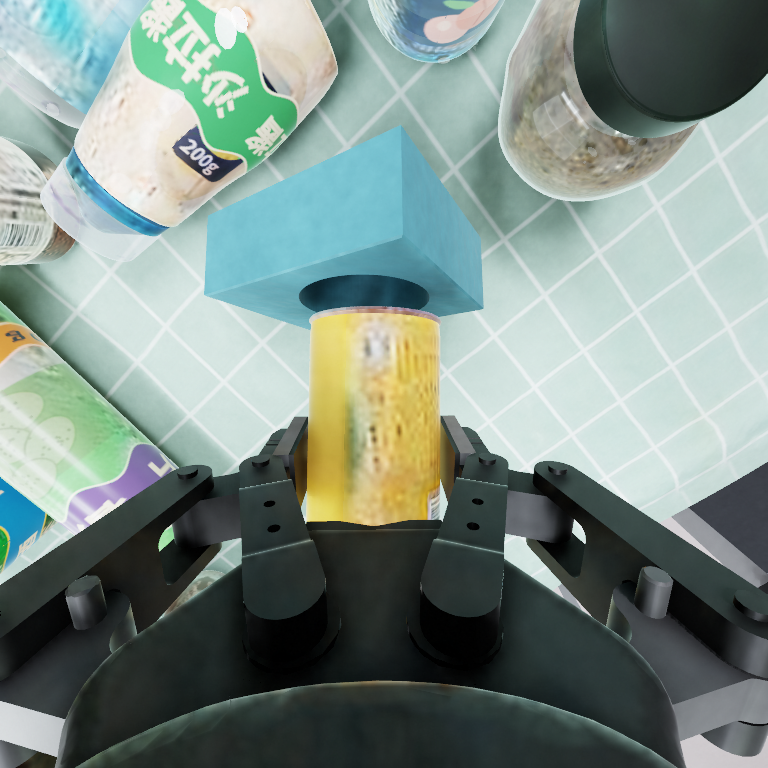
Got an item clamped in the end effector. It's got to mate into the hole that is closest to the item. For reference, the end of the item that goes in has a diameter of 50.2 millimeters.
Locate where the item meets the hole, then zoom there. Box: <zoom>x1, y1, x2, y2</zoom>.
<zoom>190, 220, 580, 610</zoom>
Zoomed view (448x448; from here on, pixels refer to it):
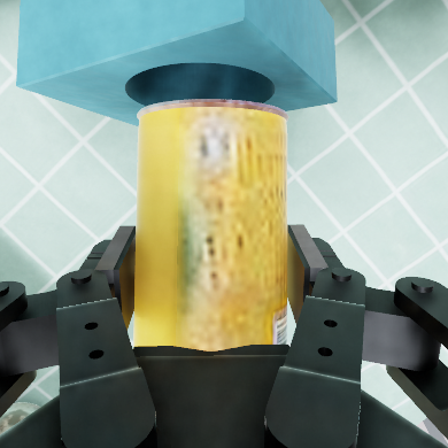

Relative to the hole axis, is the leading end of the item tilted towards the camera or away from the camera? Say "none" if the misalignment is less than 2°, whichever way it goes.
Towards

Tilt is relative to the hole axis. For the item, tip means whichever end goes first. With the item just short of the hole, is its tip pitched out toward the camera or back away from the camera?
Out toward the camera

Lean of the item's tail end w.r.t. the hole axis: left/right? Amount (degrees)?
Left, 1°

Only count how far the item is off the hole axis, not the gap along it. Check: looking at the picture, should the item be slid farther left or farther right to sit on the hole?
Farther left

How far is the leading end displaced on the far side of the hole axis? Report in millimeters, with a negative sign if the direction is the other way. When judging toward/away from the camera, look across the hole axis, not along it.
-6.2

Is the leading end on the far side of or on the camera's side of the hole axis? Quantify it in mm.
Camera's side, 6.2 mm

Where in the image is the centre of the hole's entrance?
(200, 92)

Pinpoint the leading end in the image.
(213, 115)

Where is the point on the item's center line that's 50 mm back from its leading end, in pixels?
(211, 265)

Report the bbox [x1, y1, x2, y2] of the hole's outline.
[124, 62, 275, 114]

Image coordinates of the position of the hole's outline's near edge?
(199, 62)

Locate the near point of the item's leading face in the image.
(214, 98)

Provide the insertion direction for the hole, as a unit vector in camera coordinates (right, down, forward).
[-0.01, -0.99, 0.13]

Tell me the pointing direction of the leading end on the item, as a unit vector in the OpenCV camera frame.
[0.01, -1.00, 0.03]

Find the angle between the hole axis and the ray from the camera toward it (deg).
71°

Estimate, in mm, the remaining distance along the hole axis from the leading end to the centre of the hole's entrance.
10.2 mm

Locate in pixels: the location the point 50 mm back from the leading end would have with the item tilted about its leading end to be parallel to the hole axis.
(214, 267)

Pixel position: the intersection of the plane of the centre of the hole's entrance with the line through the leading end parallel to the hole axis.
(212, 86)
